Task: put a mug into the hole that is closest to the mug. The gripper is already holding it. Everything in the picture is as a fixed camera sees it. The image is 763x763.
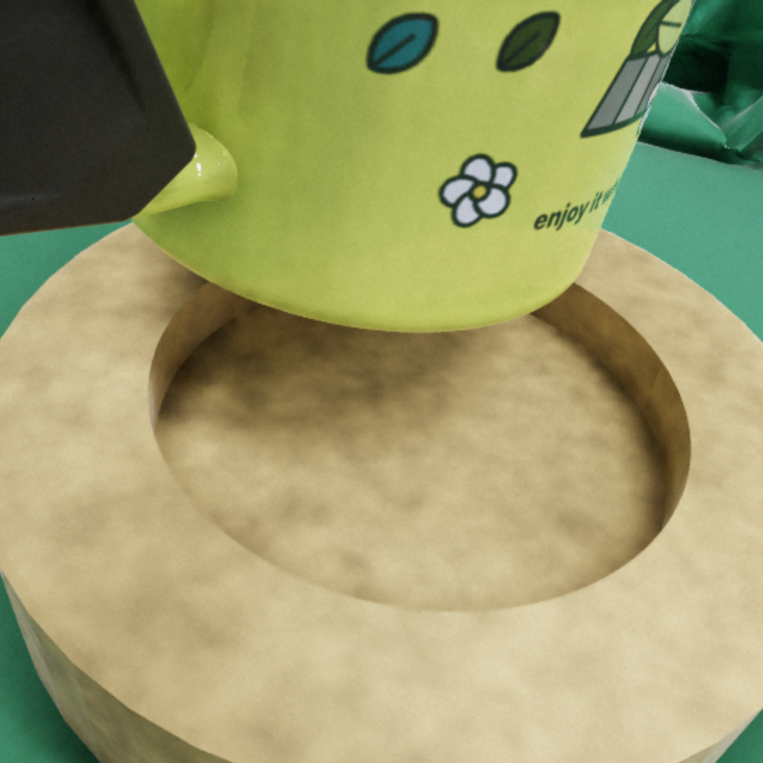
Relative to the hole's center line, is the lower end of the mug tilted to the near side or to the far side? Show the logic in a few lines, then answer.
If it were straight, the mug would be seen about 61° from end-on
It's seen about 63° from end-on
Its tail end leans 63 - 61 = 2° to the far side, so its lower end points to the near side
Final answer: near side

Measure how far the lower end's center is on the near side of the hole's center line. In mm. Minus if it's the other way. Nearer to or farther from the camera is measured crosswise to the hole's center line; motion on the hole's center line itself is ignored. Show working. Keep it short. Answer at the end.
Lower end at (357, 193), hole at (426, 378)
Gap along the axis ≈ 16.9 mm
Pushed straight in, it lands at (350, 271)
Its miss has a component of 94.3 px to the far side
Scale that way ≈ 3.42 px/mm
Offset = 94.3 / 3.42 = 27.6 mm
Final answer: -27.6

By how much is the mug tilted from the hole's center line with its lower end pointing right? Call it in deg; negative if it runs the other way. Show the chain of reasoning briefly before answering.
Lower end at (357, 193)
30 mm back along its center line: (390, 18)
If it were straight, that would be at (374, 18)
The difference has a component of 15.7 px right
At about 6.54 px/mm, that's 15.7 / 6.54 = 2.4 mm
Its tail end leans asin(2.4 / 30) = 5° that way, so its lower end points left
Final answer: -5
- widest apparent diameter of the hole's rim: 547 px
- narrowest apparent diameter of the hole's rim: 370 px
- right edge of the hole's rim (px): (687, 414)
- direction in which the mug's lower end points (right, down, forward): [-0.21, 0.73, 0.65]
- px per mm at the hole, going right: 5.9
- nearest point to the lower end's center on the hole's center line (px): (442, 297)
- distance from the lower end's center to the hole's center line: 31.9 mm
